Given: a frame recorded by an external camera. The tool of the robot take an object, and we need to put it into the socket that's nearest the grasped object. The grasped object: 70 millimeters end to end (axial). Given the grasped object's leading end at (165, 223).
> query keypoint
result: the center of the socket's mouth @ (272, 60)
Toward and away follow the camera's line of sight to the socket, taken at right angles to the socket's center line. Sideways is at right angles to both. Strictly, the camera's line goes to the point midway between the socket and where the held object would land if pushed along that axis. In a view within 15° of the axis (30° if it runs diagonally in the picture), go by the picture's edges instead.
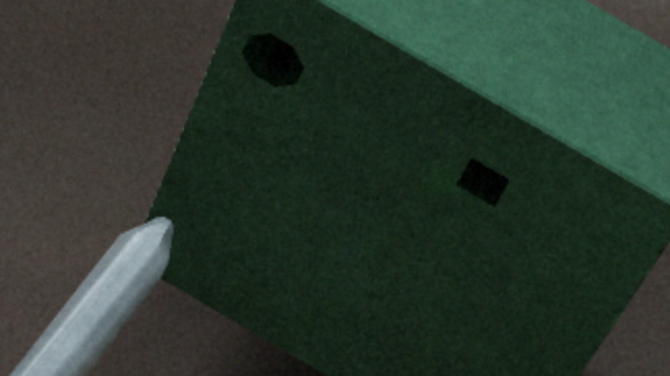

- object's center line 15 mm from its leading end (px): (112, 293)
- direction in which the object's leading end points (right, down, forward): [0.36, -0.56, 0.74]
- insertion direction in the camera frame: [0.38, -0.62, 0.69]
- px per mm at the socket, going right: 7.3
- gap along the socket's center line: 32.2 mm
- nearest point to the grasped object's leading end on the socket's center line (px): (164, 207)
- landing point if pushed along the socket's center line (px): (273, 75)
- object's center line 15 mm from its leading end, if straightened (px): (110, 299)
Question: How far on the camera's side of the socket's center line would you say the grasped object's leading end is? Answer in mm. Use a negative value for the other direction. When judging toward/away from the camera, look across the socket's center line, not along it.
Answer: -2.4
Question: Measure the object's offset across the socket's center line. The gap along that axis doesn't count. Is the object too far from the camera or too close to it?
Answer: Too far from the camera, by 2.4 mm.
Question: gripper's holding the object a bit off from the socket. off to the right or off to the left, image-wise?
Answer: to the right
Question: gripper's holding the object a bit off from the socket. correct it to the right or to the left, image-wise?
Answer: to the left
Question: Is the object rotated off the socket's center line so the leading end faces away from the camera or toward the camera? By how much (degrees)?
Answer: 4° away
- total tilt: 4°
